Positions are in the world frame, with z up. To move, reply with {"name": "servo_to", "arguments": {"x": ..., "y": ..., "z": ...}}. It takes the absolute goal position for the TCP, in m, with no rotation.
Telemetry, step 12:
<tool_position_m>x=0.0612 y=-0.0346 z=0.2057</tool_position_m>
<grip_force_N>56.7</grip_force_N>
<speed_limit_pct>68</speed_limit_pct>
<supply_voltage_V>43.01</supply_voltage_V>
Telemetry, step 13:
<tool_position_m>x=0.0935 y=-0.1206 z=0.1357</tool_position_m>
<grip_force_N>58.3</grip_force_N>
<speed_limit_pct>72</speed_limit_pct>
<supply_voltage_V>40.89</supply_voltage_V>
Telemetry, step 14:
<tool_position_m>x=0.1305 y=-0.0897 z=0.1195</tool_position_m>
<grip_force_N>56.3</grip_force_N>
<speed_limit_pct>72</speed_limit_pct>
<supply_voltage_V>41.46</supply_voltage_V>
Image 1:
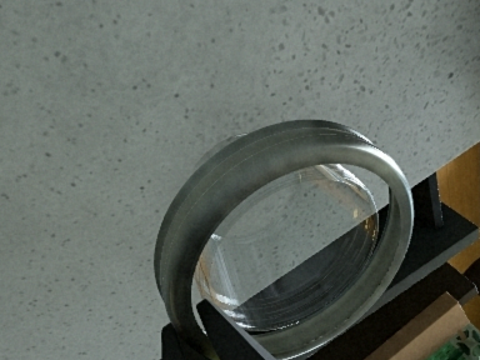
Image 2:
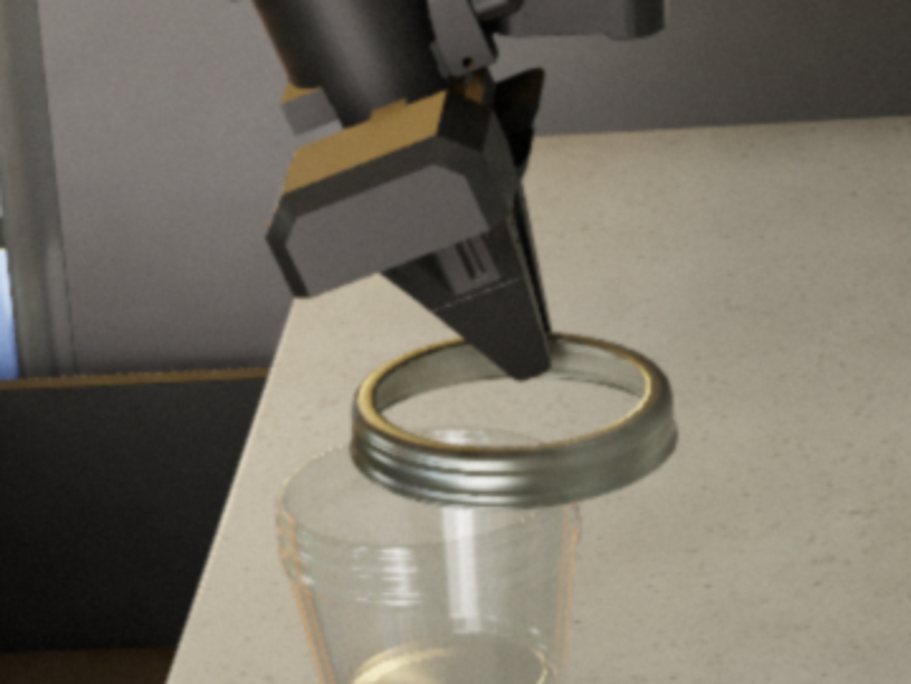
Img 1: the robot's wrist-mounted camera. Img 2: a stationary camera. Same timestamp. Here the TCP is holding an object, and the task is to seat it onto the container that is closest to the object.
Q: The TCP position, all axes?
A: x=0.1305 y=-0.0897 z=0.1195
